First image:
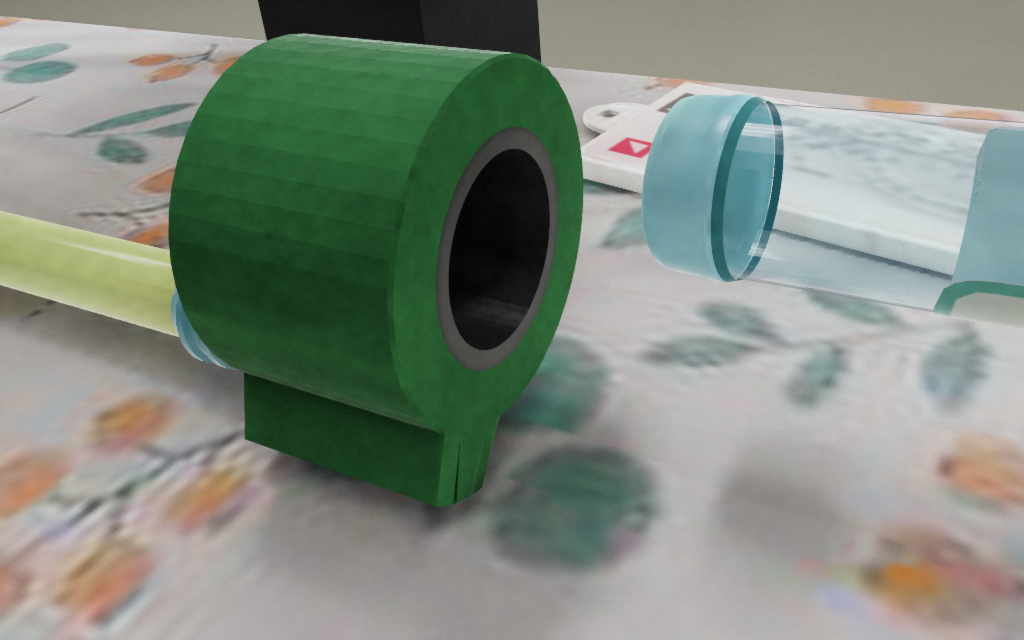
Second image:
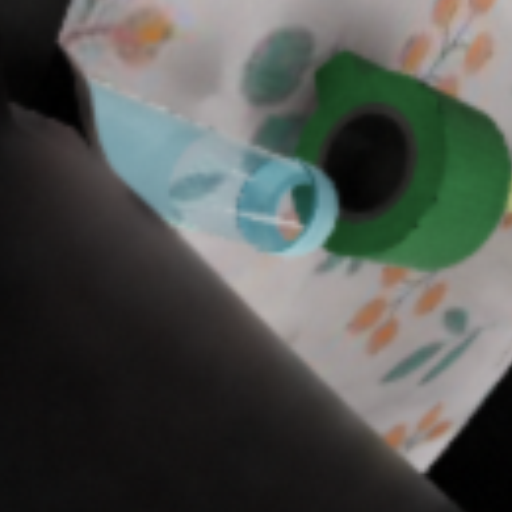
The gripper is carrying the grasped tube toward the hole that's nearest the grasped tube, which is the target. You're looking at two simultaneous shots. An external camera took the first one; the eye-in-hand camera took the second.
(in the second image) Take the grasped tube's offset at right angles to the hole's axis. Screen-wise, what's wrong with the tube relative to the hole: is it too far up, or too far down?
It's too far down on the screen.

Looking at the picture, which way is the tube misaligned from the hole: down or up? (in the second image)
Down

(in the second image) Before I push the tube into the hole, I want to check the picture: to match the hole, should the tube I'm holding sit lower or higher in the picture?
higher

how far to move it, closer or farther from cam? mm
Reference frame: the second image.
farther, 0.7 mm

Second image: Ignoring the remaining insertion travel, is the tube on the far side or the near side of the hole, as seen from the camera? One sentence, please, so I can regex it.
It is on the near side.

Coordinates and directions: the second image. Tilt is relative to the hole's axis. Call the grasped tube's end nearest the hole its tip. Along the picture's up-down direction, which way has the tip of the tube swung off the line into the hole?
Downward

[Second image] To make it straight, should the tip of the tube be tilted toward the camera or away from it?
The tip should be tilted 3° toward the camera.

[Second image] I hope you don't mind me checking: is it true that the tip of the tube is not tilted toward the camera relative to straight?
Yes

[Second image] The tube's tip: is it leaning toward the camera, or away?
away
